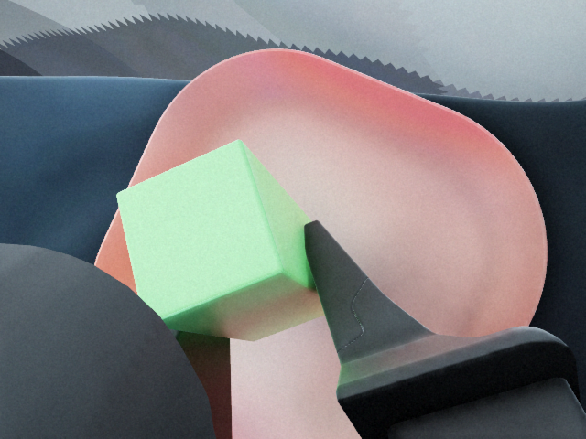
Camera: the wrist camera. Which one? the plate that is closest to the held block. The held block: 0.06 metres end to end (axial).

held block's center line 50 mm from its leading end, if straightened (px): (203, 292)

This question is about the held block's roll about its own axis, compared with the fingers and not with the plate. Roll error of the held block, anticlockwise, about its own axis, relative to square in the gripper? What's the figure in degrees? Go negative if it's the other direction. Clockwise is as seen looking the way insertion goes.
2
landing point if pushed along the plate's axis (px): (290, 278)
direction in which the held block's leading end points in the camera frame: [0.27, 0.27, 0.93]

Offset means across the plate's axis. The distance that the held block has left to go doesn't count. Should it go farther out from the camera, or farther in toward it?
Farther out from the camera, 1 mm.

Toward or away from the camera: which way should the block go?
Away from the camera

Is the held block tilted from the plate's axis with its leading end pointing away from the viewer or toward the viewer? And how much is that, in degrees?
away, 4°

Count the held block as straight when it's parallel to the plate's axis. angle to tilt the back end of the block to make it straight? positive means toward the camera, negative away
-4°

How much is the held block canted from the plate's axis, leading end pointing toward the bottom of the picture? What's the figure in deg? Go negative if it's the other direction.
12

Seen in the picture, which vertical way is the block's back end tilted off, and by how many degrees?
Up, 12°
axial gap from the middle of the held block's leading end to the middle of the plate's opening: 7 mm
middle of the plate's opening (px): (286, 278)
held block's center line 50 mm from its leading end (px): (213, 241)
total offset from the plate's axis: 1 mm
